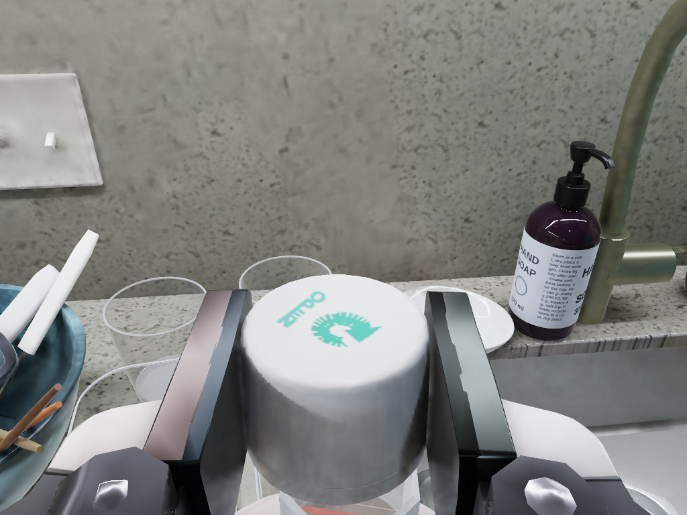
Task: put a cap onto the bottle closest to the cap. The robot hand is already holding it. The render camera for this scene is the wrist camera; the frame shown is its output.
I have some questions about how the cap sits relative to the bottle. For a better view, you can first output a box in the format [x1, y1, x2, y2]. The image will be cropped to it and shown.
[210, 195, 530, 515]
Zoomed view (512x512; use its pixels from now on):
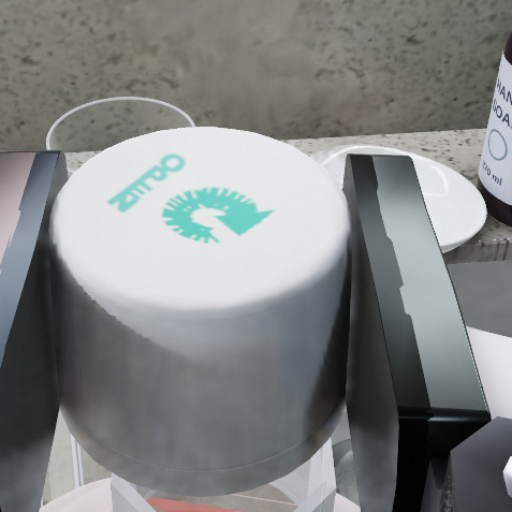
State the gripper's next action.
Move the cap 2.5 mm right and 1.9 mm closer to the camera. Then slide it straight on.
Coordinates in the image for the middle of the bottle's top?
(223, 445)
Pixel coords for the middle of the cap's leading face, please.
(202, 367)
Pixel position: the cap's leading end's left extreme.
(57, 366)
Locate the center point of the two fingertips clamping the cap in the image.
(204, 221)
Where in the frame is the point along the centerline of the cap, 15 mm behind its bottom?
(201, 266)
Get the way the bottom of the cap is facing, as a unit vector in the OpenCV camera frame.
[0.00, 0.86, 0.52]
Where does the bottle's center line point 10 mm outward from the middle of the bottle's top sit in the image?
(225, 387)
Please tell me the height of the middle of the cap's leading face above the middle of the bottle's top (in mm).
10.9
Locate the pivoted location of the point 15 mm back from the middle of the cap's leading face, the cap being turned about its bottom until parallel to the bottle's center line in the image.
(203, 267)
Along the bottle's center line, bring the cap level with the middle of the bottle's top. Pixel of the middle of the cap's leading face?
(202, 431)
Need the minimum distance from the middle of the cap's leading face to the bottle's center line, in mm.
3.2
